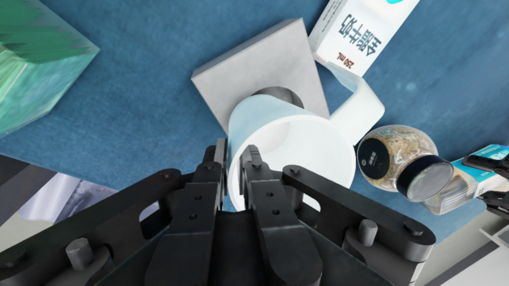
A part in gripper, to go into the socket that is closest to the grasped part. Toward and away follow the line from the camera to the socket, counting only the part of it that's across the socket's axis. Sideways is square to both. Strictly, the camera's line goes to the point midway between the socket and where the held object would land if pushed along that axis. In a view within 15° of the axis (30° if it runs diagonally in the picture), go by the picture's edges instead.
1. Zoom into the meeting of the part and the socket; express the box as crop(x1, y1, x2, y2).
crop(170, 50, 360, 240)
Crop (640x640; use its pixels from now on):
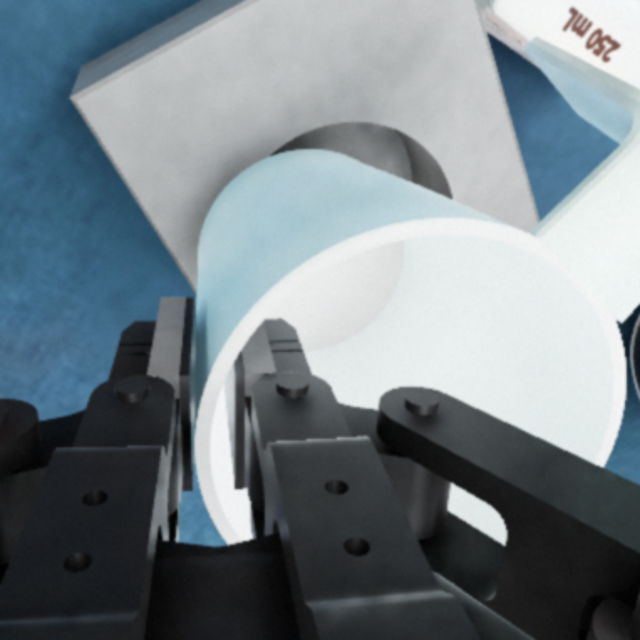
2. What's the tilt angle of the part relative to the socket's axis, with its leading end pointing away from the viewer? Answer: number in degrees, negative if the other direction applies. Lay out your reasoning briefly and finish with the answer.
If it were straight, the part would be seen about 28° from end-on
It's seen about 21° from end-on
Its rear end leans 28 - 21 = 7° toward the viewer, so its leading end points away from the viewer
Answer: 7
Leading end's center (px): (305, 257)
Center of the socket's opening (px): (344, 238)
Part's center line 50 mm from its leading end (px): (345, 320)
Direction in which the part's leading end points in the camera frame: [-0.17, -0.38, 0.91]
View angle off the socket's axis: 28°
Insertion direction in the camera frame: [-0.19, -0.48, 0.86]
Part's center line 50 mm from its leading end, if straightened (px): (348, 340)
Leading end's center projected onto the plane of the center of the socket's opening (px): (300, 249)
